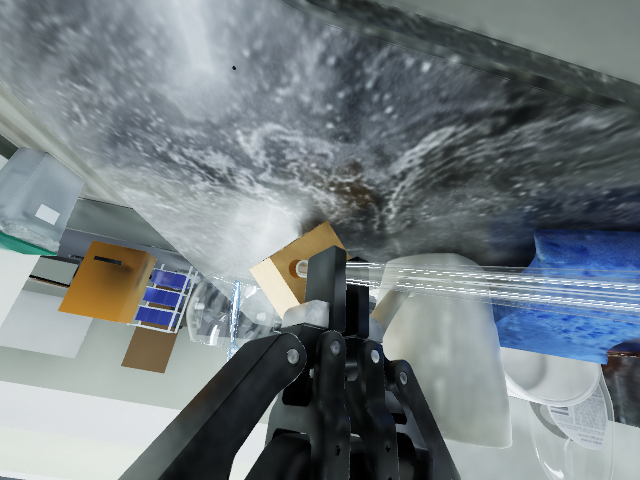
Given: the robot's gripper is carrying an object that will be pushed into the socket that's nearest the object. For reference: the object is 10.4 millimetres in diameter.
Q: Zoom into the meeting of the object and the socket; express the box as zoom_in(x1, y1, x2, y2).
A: zoom_in(270, 210, 370, 310)
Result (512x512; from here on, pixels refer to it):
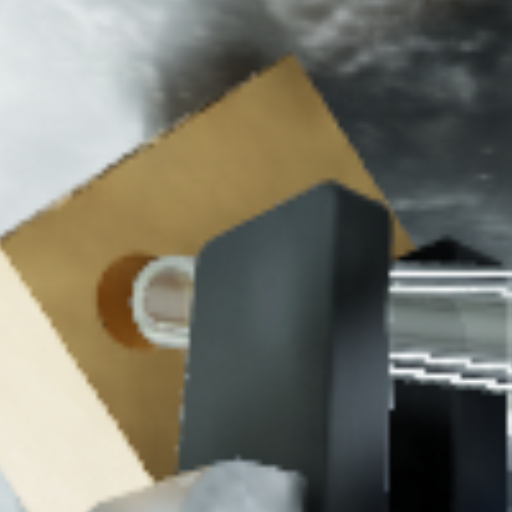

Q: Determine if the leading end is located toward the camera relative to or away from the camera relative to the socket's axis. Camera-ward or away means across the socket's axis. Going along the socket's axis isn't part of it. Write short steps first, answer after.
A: Leading end at (170, 300), socket at (141, 301)
Gap along the axis ≈ 2.0 mm
Pushed straight in, it lands at (162, 303)
Its miss has a component of 19.2 px away from the camera
Scale that way ≈ 7.92 px/mm
Offset = 19.2 / 7.92 = 2.4 mm
Answer: Away

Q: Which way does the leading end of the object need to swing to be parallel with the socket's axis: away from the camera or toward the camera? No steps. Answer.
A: Away

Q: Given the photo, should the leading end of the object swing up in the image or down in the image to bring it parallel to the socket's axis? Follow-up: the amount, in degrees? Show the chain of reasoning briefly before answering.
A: Leading end at (170, 300)
50 mm back along its center line: (472, 326)
If it were straight, that would be at (418, 211)
The difference has a component of 128.1 px down in the image
At about 11.88 px/mm, that's 128.1 / 11.88 = 10.8 mm
Its back end leans asin(10.8 / 50) = 12° that way, so its leading end points up in the image
Answer: Down, 12 degrees

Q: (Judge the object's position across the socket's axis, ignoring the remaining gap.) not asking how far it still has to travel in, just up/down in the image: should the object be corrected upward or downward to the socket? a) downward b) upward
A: b

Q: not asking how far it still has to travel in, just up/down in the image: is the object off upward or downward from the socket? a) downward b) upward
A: a

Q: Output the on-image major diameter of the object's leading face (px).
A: 92 px

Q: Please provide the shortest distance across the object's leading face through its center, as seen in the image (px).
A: 78 px

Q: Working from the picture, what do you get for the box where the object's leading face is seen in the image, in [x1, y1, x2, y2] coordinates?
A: [130, 255, 208, 346]

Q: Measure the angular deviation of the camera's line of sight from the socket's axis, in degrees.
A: 25 degrees

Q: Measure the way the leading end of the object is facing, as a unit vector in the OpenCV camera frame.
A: [-0.56, 0.04, 0.82]

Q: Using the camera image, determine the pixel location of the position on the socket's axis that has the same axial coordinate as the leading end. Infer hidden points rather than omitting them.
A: (148, 298)

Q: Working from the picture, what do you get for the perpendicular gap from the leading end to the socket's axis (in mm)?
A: 2.6 mm

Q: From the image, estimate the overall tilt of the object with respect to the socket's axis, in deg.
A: 13 degrees
